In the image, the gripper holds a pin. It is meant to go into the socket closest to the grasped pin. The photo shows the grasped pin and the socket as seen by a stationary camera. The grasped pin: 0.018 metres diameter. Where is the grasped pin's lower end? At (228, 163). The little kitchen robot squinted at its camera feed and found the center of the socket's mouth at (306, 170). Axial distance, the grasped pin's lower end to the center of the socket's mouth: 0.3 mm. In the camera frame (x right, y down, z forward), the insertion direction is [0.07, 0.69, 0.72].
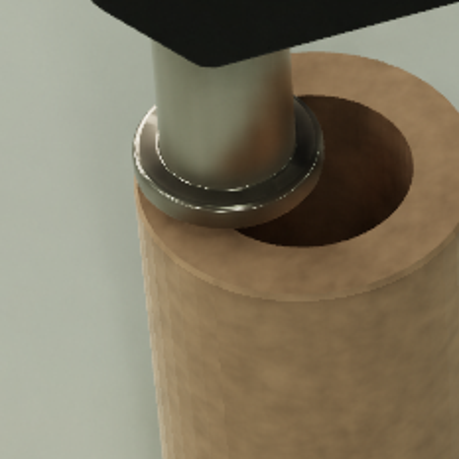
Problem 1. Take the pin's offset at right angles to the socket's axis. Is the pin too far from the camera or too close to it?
Too far from the camera, by 1.4 mm.

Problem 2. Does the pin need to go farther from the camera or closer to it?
Closer to the camera, by 1.4 mm.

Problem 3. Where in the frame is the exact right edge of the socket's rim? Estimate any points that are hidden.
(413, 161)

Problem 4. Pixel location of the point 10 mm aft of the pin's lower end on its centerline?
(223, 87)

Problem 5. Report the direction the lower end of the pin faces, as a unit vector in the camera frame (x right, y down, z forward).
[0.06, 0.69, 0.72]

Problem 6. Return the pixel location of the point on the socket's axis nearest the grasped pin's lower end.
(306, 167)

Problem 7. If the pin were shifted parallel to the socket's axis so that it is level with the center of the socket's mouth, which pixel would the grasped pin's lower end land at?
(229, 165)

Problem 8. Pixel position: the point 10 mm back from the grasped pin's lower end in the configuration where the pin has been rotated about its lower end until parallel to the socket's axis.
(222, 87)

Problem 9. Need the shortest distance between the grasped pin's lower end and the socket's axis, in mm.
7.4
